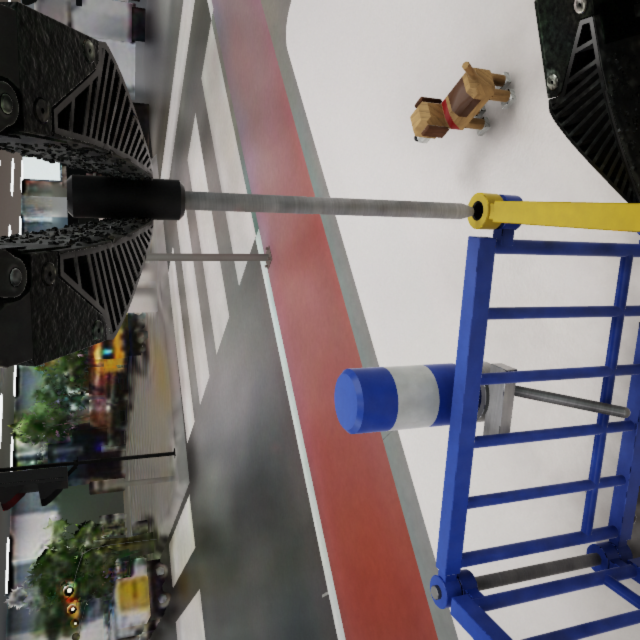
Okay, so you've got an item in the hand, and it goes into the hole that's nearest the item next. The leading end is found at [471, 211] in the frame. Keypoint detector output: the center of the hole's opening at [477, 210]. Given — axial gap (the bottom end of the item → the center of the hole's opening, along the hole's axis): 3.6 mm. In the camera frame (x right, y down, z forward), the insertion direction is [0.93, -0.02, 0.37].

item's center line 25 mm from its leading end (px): [414, 209]
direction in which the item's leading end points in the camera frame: [0.94, -0.03, 0.34]
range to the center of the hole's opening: 25.6 cm
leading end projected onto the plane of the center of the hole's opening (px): [479, 212]
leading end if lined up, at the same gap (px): [469, 210]
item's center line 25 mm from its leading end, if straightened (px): [415, 208]

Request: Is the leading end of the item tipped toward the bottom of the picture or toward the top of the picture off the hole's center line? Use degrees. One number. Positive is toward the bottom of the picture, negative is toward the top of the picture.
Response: -1

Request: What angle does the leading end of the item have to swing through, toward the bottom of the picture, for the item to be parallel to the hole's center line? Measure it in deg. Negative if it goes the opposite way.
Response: +1

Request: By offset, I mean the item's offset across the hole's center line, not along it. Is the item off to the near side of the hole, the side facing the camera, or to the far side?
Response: near

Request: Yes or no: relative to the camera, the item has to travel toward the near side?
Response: No

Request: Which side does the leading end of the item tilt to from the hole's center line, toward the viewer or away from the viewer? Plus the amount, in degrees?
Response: toward, 1 degree
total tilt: 2 degrees
